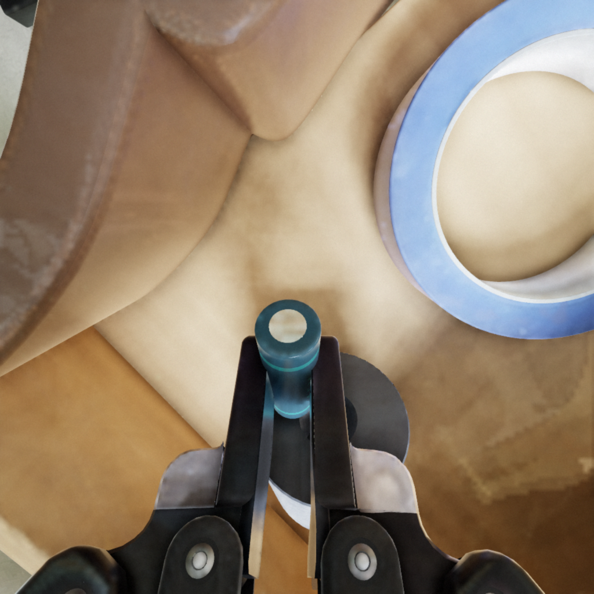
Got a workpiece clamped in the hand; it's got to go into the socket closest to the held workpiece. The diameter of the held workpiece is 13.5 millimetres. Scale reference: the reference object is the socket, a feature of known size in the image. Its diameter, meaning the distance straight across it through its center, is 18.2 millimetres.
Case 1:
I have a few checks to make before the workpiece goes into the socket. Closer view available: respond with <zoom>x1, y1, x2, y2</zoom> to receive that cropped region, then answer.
<zoom>200, 280, 400, 480</zoom>
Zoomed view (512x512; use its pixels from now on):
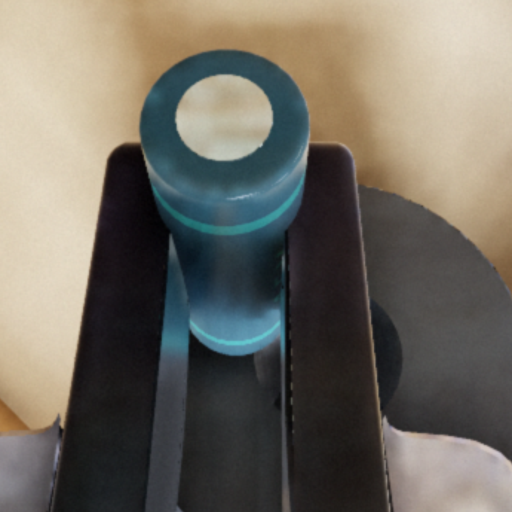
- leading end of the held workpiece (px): (237, 303)
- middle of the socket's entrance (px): (327, 353)
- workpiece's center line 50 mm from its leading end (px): (224, 118)
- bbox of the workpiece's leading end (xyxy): [185, 252, 289, 357]
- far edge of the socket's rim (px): (318, 283)
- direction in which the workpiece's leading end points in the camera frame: [0.01, 0.54, 0.84]
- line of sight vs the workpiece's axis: 16 degrees
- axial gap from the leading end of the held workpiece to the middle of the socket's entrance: 1.5 mm
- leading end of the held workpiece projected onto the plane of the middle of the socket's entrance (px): (237, 308)
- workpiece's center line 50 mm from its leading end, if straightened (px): (189, 46)
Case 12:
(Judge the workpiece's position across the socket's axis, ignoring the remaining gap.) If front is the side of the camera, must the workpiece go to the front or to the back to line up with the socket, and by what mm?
To the front, 6.9 mm.
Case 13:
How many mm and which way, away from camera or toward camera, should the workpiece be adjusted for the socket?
6.9 mm toward the camera.
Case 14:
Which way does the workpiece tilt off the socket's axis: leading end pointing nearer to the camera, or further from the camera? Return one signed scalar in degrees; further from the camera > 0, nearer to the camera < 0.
8
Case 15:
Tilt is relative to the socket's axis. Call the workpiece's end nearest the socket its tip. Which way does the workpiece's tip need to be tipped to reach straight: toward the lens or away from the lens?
Toward the lens, by 8°.
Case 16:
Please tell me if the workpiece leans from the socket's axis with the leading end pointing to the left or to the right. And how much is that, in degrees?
left, 3 degrees
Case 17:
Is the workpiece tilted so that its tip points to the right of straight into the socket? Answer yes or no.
no
